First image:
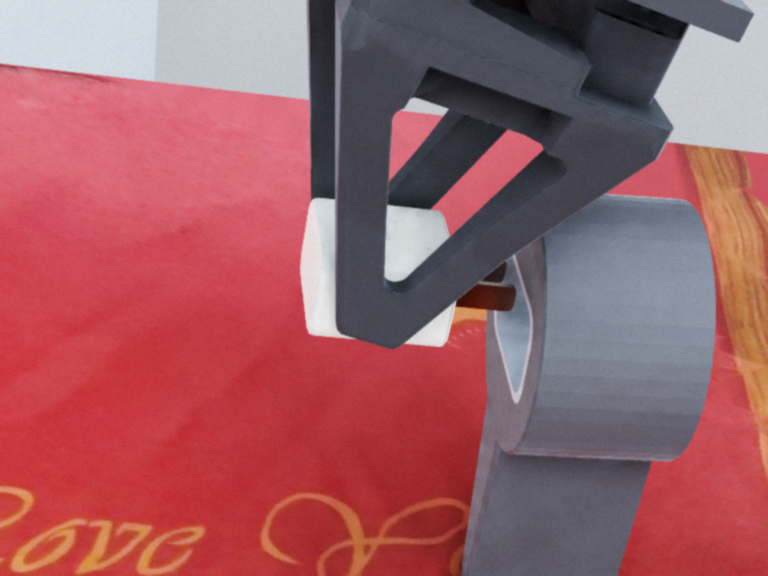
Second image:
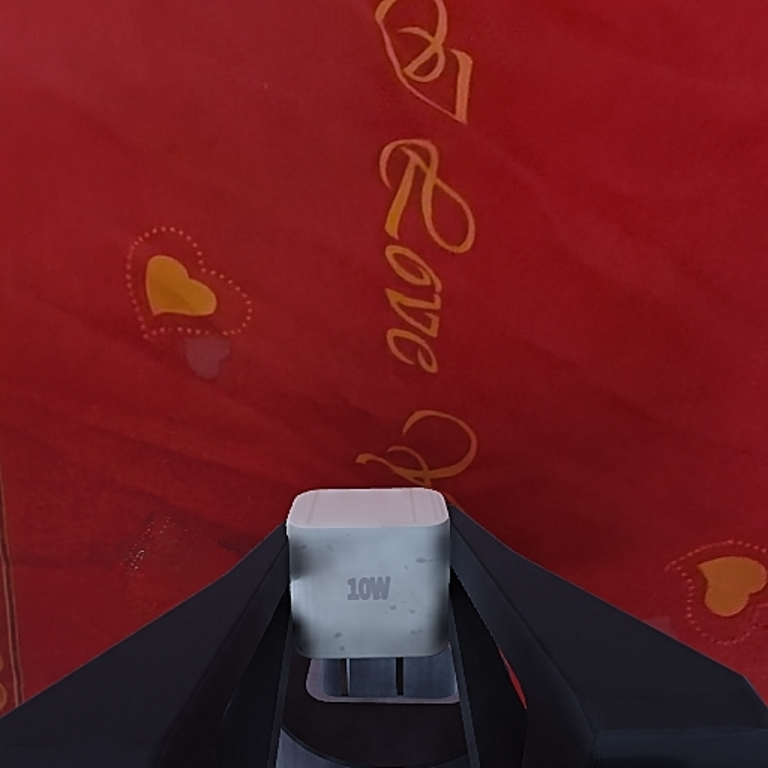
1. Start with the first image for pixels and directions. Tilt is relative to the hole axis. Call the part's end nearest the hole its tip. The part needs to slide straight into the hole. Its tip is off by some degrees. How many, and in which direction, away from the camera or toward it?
2 degrees, away from the camera.
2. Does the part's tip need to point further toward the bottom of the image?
No
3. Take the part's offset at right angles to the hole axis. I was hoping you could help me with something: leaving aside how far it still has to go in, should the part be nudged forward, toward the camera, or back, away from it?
back
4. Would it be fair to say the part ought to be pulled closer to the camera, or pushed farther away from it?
pushed
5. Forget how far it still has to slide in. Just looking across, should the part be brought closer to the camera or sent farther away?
farther away
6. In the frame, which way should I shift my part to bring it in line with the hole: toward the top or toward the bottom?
bottom
